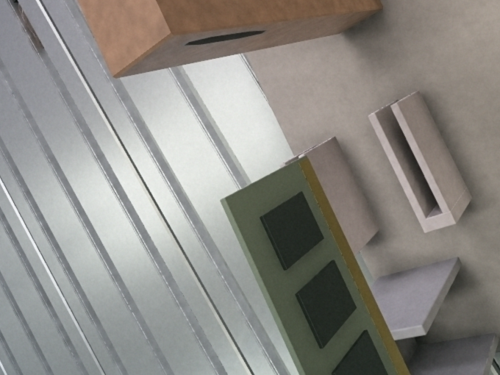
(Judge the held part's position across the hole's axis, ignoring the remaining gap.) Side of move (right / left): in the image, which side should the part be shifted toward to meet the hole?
Right

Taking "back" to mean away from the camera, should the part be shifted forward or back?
back
